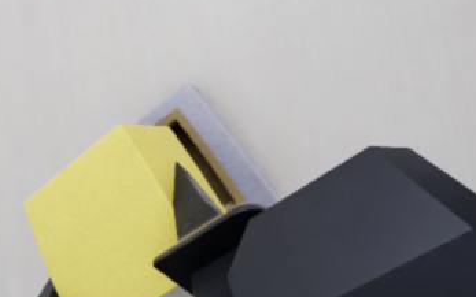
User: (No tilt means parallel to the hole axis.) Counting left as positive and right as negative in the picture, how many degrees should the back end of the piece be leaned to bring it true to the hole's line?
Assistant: -4°
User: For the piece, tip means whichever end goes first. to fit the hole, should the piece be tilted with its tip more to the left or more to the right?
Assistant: left
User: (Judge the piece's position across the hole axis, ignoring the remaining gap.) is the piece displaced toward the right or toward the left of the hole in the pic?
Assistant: toward the left
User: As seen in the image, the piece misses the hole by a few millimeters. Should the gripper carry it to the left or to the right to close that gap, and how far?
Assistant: To the right, 1.3 mm
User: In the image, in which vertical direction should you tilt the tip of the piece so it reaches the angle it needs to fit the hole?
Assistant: Up
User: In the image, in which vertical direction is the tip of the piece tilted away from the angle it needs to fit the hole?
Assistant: Down
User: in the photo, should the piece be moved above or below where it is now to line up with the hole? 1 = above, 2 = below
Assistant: 1
